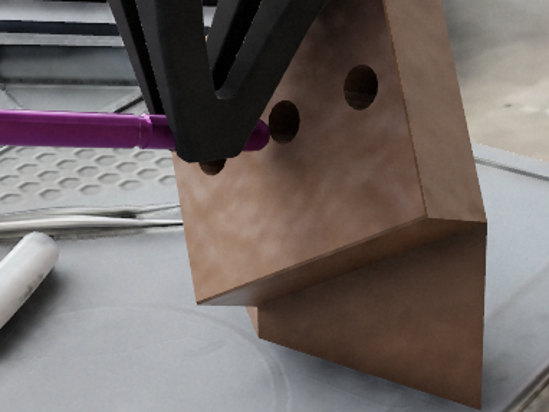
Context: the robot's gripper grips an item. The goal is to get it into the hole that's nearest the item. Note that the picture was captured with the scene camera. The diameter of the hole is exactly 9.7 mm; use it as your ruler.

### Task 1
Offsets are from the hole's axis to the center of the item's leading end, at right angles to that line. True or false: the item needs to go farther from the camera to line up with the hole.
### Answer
False

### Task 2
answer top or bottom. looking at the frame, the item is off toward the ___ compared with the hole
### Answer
bottom

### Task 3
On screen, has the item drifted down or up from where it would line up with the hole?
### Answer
Down

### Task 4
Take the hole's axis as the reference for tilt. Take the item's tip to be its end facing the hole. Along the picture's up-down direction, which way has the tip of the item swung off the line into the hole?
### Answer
Upward

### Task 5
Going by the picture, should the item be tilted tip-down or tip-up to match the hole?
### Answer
tip-down

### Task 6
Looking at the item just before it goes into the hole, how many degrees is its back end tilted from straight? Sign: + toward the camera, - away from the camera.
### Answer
-9°

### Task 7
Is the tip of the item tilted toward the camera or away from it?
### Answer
toward
